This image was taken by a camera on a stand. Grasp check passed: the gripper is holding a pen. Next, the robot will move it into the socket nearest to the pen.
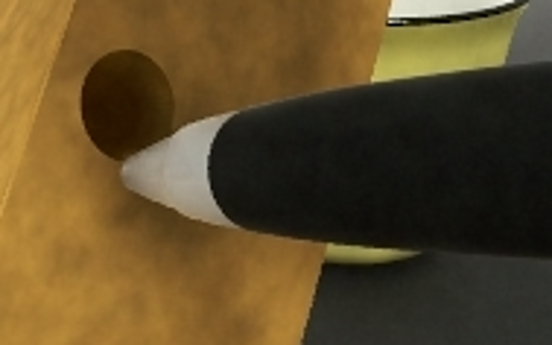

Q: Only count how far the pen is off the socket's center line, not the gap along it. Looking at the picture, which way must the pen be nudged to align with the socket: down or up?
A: Up
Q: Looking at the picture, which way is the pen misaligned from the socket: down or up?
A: Down
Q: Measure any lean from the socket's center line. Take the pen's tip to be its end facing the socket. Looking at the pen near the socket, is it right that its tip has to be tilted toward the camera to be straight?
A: Yes
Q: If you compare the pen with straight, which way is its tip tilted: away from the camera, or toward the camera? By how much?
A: Away from the camera, 2 degrees
